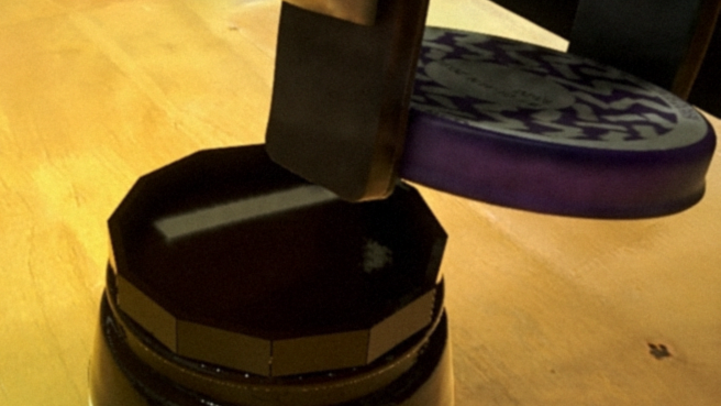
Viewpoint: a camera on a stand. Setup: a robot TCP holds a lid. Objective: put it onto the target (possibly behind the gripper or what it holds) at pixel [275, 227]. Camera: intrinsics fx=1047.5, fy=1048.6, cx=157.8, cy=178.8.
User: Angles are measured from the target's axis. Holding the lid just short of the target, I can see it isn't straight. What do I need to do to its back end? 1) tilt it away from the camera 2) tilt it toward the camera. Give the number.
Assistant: 2

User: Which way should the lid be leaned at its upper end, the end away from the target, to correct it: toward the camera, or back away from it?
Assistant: Toward the camera

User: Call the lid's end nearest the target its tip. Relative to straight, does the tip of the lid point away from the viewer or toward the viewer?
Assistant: toward

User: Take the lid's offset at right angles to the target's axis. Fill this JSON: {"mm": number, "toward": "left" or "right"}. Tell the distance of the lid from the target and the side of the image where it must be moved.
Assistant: {"mm": 33, "toward": "left"}

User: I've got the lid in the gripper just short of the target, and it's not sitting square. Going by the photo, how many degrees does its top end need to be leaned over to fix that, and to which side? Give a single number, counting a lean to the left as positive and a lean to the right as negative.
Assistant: 7°

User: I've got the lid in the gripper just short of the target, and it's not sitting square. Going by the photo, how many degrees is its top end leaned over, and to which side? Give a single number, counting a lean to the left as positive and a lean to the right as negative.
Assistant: -7°

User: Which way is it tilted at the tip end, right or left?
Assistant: left
